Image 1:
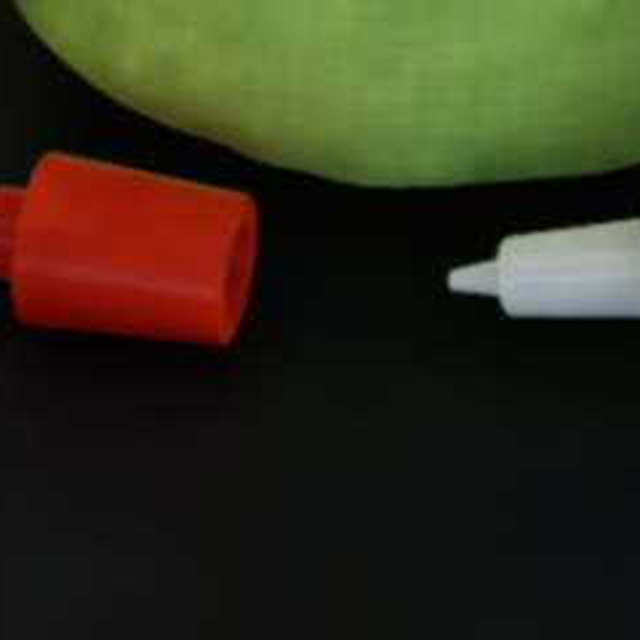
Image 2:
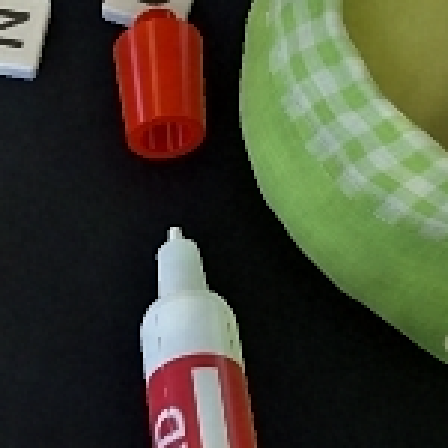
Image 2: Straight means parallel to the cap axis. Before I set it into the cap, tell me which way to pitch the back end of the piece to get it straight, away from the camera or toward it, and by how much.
Away from the camera by 16°
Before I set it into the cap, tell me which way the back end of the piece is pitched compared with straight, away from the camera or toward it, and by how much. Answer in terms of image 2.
Toward the camera by 16°
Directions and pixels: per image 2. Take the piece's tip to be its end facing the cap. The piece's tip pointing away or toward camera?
away
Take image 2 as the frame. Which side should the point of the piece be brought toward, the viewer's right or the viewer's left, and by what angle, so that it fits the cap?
The viewer's right, 2°
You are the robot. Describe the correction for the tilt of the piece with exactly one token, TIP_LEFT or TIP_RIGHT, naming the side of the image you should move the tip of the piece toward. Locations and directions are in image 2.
TIP_RIGHT
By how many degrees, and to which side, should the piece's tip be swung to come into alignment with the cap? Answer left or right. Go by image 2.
2 degrees, right
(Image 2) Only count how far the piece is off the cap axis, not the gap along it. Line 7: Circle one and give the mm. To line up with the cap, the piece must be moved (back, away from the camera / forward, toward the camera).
Back, away from the camera, 3.6 mm
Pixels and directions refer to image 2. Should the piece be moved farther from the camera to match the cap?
Yes
